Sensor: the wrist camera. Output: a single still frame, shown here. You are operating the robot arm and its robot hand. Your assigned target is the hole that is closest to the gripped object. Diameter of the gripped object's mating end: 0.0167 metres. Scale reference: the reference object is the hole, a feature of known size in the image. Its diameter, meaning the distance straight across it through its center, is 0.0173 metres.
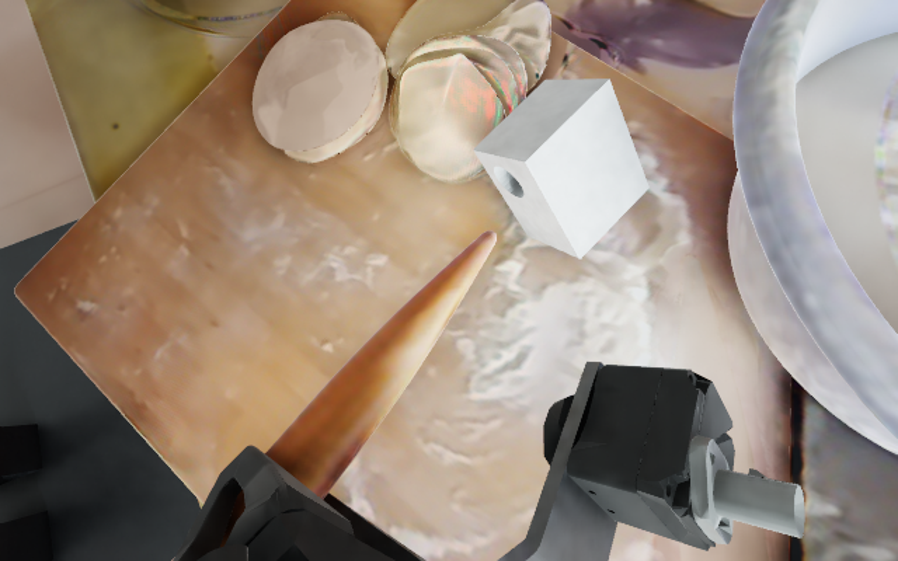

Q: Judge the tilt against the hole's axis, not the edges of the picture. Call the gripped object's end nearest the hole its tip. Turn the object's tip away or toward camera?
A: toward
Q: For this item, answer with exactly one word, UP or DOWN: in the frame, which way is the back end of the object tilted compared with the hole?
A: DOWN
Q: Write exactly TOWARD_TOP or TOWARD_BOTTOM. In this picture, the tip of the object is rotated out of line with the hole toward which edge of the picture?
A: TOWARD_TOP
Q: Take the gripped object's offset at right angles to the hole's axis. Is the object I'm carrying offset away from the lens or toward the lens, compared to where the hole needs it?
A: It's offset away from the lens.
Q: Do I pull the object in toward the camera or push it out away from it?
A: Pull it in toward the camera, 2.6 mm.
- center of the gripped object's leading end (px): [493, 233]
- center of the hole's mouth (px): [508, 182]
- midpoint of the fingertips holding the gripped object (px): [271, 479]
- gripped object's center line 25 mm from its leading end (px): [457, 276]
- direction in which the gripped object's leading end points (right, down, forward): [0.61, -0.74, 0.28]
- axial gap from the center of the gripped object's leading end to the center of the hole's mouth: 19.6 mm
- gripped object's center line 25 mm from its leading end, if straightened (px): [452, 274]
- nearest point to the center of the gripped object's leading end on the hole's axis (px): [476, 214]
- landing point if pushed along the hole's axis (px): [524, 201]
